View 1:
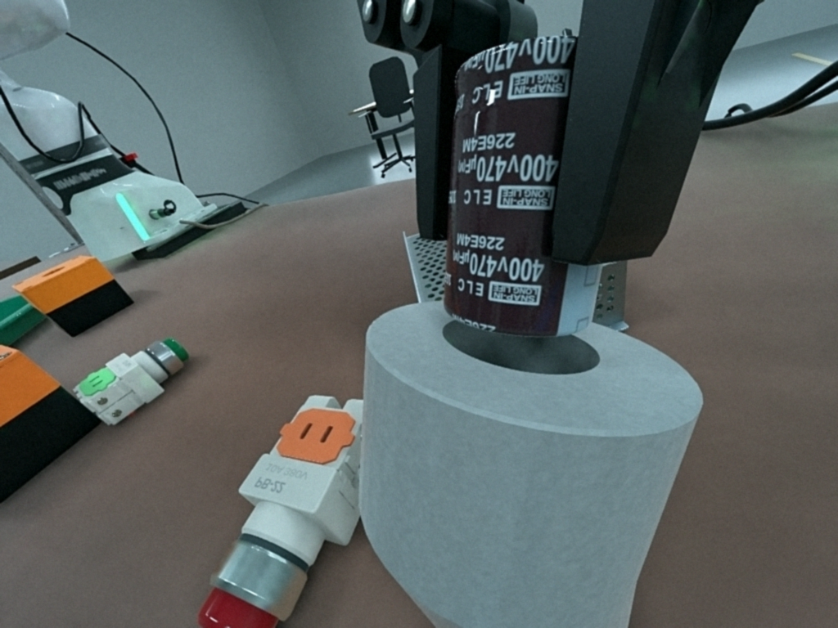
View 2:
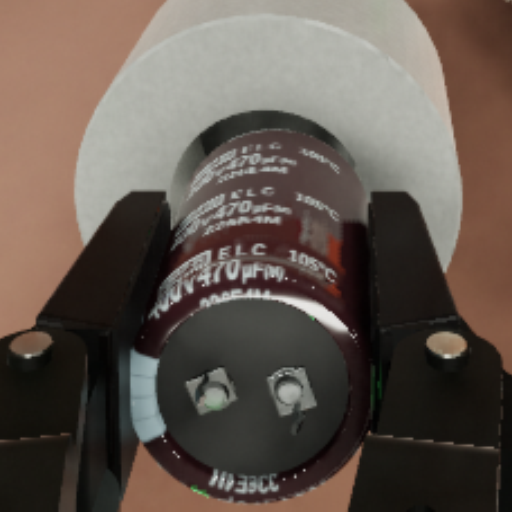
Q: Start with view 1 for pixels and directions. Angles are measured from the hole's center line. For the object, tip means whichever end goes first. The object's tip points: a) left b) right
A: b

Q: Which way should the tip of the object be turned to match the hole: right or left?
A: Left

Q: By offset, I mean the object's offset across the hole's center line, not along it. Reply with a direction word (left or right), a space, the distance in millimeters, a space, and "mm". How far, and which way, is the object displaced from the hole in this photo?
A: left 1.8 mm

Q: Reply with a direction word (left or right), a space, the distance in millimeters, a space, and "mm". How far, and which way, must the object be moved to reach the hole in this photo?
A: right 1.8 mm

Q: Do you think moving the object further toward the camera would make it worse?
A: No
